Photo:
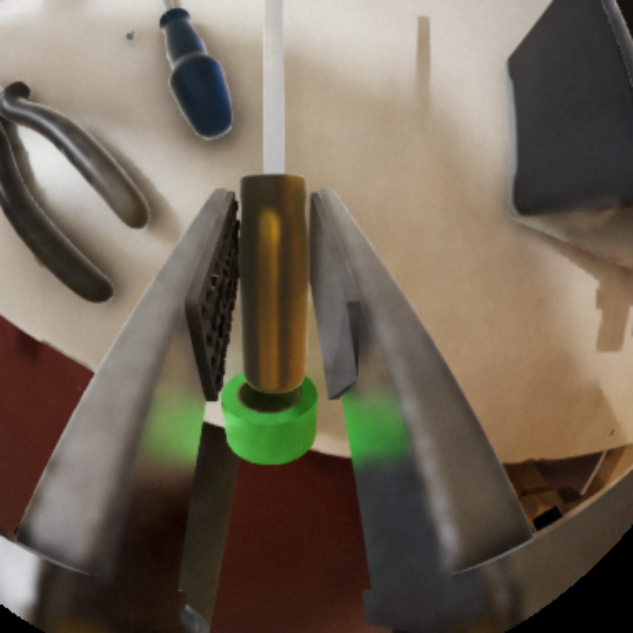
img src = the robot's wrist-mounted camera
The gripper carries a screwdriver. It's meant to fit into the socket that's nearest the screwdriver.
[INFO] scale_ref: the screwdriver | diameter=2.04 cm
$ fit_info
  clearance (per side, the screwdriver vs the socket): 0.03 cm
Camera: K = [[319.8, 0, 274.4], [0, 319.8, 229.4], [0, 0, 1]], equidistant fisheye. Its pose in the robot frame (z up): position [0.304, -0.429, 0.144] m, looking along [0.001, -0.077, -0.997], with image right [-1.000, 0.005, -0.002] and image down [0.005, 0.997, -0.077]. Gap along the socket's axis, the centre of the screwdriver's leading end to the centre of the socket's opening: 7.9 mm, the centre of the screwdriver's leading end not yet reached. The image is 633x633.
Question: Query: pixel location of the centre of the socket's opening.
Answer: (269, 392)
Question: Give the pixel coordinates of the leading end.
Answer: (274, 381)
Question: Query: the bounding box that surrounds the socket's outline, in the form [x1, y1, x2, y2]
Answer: [238, 375, 299, 411]
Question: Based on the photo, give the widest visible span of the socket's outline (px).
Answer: 61
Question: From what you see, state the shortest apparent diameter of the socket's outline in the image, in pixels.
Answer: 36
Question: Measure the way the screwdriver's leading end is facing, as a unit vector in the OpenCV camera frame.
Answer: [0.01, 0.99, 0.13]
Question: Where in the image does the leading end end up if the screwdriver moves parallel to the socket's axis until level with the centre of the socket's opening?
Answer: (275, 399)
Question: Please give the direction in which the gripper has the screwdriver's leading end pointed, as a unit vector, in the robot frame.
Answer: [0.00, 0.98, -0.20]
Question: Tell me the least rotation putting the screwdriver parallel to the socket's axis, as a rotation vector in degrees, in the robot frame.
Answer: [-2, 0, 1]
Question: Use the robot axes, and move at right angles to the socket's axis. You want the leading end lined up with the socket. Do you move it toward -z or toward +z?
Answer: -z
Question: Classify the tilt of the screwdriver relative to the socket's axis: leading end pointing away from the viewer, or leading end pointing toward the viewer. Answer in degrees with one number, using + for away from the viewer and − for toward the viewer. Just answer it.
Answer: -2
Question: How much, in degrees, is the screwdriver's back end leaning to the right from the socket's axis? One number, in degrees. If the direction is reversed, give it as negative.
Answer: 1
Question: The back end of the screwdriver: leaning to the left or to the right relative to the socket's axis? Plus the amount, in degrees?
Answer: 1° right
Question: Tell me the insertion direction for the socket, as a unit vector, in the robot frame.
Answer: [-0.02, 0.97, -0.24]
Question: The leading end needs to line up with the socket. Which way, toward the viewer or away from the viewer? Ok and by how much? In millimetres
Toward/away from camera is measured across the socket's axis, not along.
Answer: 4 mm away
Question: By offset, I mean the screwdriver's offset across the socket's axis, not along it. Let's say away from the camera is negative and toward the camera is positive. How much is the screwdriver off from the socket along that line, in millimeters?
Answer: +4 mm
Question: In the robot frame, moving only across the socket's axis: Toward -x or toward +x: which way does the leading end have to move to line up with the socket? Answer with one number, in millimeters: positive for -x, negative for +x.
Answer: -2
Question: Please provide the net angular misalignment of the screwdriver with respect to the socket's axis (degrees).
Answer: 2
